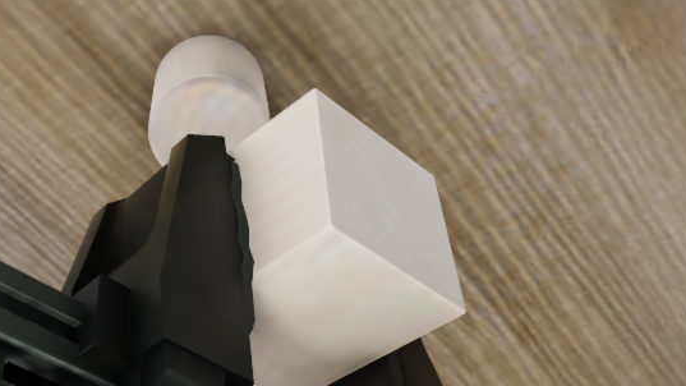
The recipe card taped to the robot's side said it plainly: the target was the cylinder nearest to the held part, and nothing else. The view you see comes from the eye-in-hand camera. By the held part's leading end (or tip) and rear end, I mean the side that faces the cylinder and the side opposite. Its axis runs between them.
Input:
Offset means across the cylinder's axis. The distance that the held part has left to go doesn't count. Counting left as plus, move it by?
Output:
6.7 mm
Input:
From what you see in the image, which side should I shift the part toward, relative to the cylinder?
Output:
The left
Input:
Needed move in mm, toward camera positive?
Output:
-5.2 mm
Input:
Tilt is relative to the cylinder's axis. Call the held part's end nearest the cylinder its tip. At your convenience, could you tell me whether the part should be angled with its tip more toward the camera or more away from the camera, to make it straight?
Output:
Away
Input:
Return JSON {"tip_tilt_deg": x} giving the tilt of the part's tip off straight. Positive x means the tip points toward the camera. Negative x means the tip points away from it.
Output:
{"tip_tilt_deg": 20}
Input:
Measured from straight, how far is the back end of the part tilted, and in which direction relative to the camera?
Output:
20°, away from the camera
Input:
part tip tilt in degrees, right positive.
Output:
3
